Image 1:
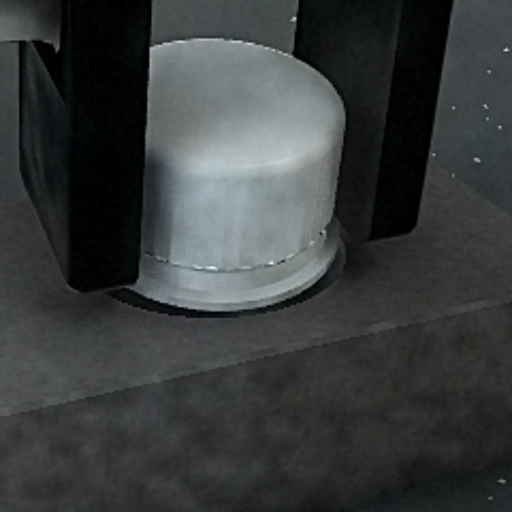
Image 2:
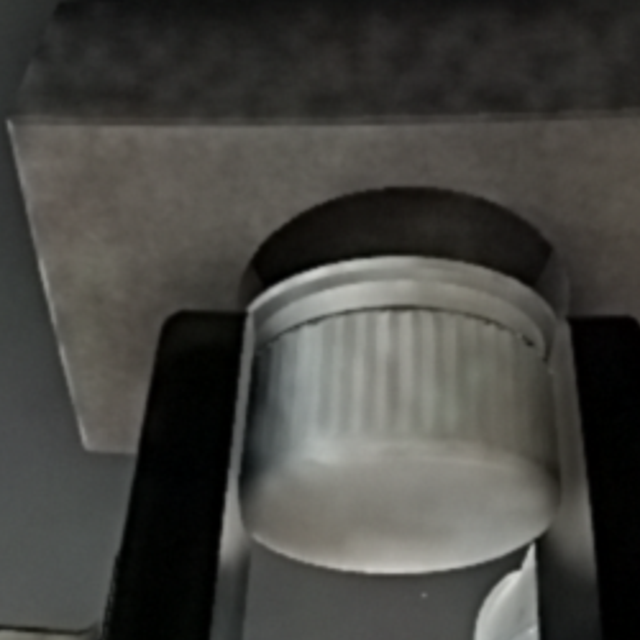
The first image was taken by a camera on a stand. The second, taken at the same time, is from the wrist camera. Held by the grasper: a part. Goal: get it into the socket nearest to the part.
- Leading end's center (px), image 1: (210, 227)
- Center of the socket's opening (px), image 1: (212, 250)
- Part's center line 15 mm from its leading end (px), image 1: (220, 107)
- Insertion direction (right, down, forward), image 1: [-0.01, 0.97, 0.25]
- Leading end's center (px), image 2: (397, 345)
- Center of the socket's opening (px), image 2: (403, 315)
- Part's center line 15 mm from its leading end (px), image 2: (395, 506)
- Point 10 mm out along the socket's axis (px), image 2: (405, 402)
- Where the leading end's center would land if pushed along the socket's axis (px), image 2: (397, 320)
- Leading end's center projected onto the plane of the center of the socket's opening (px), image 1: (210, 253)
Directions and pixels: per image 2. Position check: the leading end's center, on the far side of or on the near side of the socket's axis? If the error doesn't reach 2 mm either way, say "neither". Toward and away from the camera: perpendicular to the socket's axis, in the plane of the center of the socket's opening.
neither
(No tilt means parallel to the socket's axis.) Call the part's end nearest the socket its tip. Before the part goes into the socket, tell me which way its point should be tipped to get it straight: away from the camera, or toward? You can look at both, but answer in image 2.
Away
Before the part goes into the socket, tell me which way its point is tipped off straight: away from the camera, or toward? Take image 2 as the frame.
Toward
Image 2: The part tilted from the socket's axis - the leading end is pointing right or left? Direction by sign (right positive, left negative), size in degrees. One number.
1
